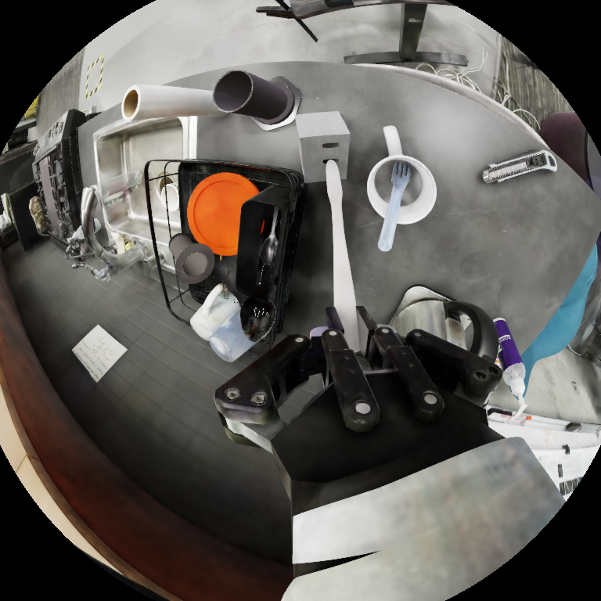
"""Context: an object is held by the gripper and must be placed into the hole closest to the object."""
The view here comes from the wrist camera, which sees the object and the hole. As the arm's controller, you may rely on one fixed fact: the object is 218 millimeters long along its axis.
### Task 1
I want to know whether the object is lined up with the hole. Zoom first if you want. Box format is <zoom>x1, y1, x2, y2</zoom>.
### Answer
<zoom>270, 110, 370, 210</zoom>
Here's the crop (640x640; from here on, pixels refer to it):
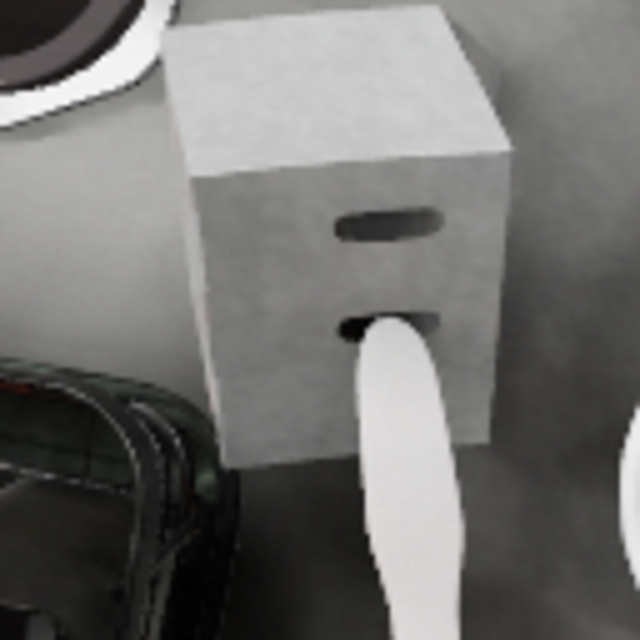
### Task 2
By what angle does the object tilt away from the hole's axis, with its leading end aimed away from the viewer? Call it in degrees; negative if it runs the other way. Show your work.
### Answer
If it were straight, the object would be seen about 40° from end-on
It's seen about 32° from end-on
Its back end leans 40 - 32 = 8° toward the viewer, so its leading end points away from the viewer
Final answer: 8
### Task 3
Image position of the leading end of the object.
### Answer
(389, 320)
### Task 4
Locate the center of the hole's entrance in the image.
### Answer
(388, 327)
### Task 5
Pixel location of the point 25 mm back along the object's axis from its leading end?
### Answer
(400, 394)
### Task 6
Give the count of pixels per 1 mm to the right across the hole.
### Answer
5.3
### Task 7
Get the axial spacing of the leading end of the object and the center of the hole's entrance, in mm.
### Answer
2.7
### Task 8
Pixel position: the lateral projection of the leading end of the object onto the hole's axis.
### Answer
(391, 336)
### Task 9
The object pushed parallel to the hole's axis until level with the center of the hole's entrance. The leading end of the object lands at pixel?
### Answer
(387, 312)
